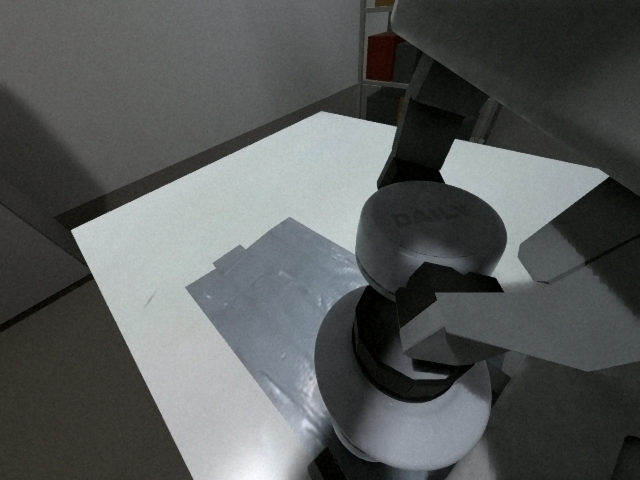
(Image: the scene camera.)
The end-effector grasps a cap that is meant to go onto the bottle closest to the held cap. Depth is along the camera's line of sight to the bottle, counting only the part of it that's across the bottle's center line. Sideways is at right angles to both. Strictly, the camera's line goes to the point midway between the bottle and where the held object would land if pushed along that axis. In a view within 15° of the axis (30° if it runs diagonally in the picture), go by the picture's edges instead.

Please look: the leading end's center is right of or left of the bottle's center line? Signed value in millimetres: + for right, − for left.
-6.7

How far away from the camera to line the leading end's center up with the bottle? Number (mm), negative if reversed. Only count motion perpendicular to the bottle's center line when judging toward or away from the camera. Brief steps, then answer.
Leading end at (414, 256), bottle at (413, 320)
Gap along the axis ≈ 5.9 mm
Pushed straight on, it lands at (411, 266)
Its miss has a component of 47.9 px away from the camera
Scale that way ≈ 2.51 px/mm
Offset = 47.9 / 2.51 = 19.1 mm
Answer: -19.1
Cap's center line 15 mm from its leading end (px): (426, 223)
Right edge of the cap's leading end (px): (482, 281)
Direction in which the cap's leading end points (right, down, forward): [0.07, 0.70, 0.71]
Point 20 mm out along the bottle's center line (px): (432, 284)
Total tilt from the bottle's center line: 1°
